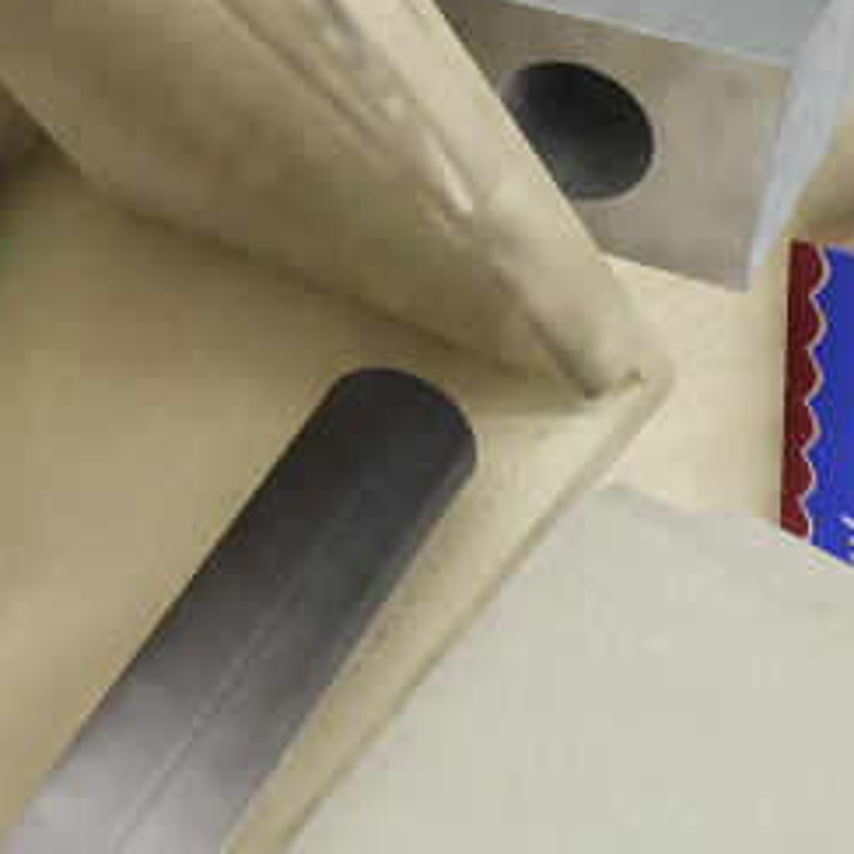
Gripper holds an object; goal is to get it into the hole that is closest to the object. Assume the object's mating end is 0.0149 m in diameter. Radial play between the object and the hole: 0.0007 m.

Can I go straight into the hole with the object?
No. Tilt the object's rear end 2.7° away from the camera, pivoting on its leading end. Move the object 2 mm left and 4 mm towards the camera. Then slide it straight in.
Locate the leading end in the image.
(402, 429)
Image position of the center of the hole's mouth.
(571, 132)
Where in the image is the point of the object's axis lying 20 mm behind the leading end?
(302, 574)
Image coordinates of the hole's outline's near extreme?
(607, 75)
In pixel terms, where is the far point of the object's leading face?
(372, 475)
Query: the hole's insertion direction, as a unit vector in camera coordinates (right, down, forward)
[0.53, -0.71, 0.47]
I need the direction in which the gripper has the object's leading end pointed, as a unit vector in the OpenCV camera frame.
[0.54, -0.67, 0.51]
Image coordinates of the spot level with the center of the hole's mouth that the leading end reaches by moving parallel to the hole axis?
(572, 165)
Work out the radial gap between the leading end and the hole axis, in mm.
4 mm
